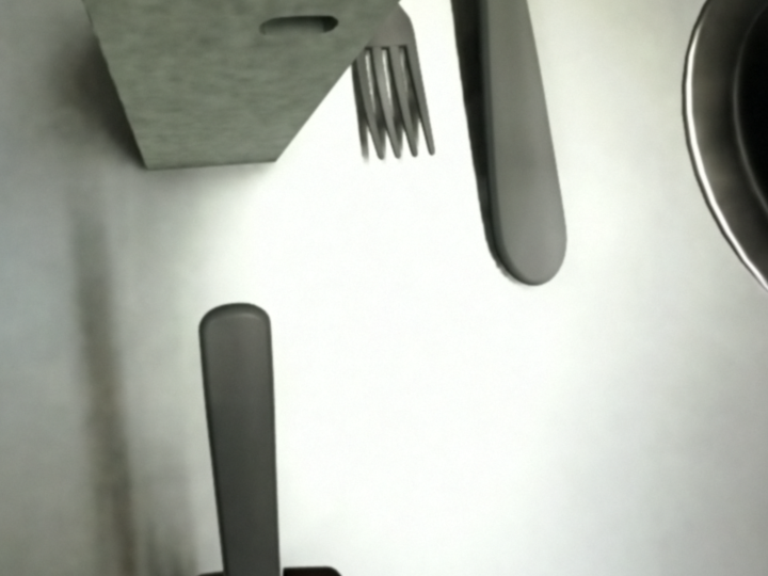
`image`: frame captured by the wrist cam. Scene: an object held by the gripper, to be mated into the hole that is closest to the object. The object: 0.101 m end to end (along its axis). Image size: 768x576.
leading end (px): (233, 304)
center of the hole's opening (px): (298, 25)
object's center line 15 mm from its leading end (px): (243, 445)
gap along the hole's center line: 2.61 cm
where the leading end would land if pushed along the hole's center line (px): (210, 47)
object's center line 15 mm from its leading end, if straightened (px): (248, 468)
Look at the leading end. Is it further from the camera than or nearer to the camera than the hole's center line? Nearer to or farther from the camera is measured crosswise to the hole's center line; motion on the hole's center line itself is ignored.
further
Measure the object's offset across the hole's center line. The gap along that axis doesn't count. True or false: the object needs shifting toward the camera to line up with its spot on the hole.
True
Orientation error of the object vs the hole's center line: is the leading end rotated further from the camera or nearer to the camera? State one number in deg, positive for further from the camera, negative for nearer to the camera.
-17
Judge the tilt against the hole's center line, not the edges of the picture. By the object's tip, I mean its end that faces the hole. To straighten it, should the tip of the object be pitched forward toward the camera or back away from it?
The tip should be pitched back away from the camera.
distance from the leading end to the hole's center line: 0.93 cm
